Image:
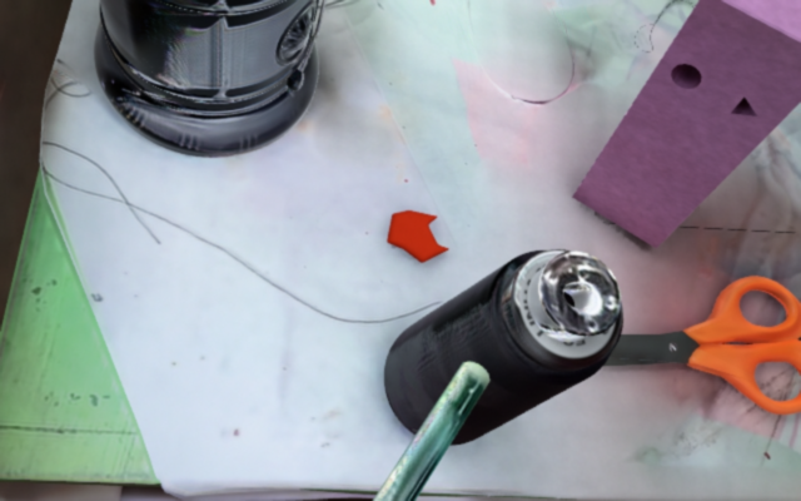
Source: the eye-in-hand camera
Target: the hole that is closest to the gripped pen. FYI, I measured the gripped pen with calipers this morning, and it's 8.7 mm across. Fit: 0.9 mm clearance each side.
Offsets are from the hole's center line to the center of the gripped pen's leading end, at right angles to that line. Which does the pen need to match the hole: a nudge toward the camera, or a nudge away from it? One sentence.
It needs a nudge away from the camera.

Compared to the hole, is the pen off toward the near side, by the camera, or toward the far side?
Toward the near side, 1.6 mm.

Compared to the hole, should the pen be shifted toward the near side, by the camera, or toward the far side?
Toward the far side, 1.6 mm.

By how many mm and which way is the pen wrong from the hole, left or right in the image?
5.9 mm left

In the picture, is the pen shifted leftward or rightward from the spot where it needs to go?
It's shifted leftward.
